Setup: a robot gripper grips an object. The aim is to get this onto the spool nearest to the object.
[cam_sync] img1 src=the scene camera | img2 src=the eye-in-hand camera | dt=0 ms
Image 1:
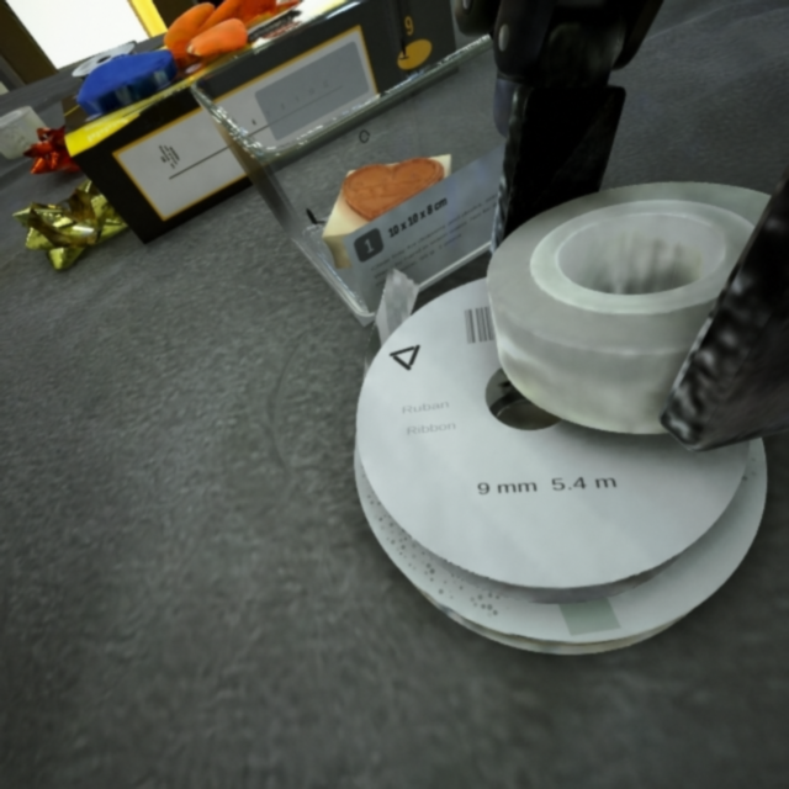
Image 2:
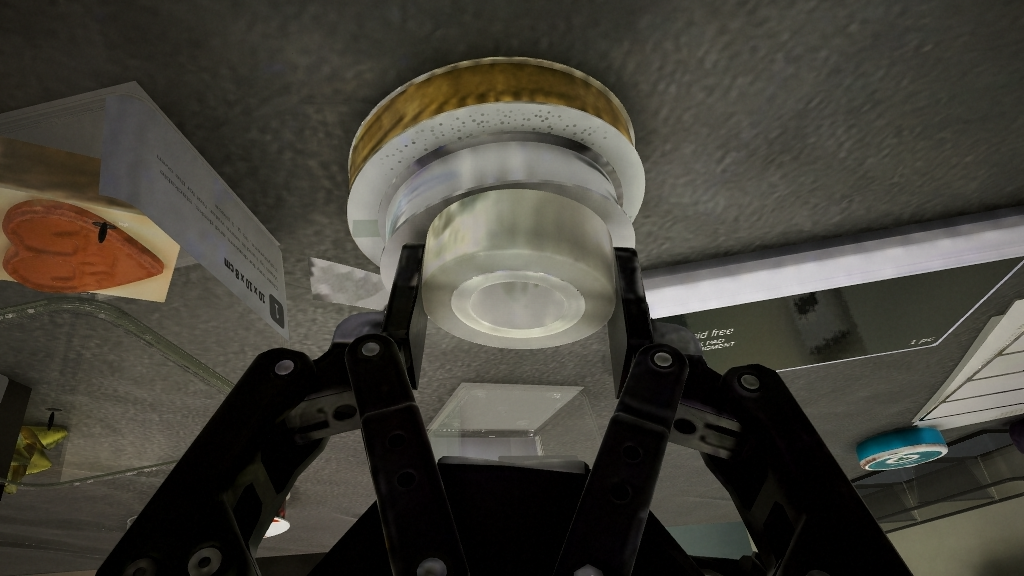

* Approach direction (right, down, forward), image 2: [-0.13, -0.86, 0.50]
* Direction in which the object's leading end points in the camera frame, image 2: [0.03, -0.85, 0.52]
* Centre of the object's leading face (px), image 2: [515, 248]
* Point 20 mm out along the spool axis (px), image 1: [527, 333]
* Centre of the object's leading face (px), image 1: [623, 331]
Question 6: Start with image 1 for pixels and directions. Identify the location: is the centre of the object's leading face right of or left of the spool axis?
Right
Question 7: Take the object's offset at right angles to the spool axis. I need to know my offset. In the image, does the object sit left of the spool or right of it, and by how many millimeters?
Right of it, 17.8 mm
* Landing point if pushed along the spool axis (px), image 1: [618, 354]
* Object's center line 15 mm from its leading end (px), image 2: [514, 292]
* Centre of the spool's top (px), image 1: [528, 392]
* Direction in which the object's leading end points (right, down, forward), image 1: [0.28, 0.67, 0.68]
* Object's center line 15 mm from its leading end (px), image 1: [629, 270]
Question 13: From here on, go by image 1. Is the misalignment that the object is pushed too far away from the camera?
Yes
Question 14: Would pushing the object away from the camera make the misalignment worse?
Yes
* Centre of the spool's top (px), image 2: [509, 266]
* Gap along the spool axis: 0.78 cm
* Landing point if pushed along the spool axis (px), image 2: [512, 226]
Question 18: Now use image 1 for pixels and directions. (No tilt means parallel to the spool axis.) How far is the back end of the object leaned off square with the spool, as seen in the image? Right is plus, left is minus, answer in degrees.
-4°
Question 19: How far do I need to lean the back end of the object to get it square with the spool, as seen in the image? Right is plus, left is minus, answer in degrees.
4°
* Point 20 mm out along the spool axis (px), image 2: [517, 320]
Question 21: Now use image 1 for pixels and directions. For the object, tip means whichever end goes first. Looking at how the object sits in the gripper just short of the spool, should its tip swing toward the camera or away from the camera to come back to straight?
Its tip should swing 8° away from the camera.
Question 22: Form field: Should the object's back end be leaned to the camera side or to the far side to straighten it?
The back end should be leaned 8° to the camera side.
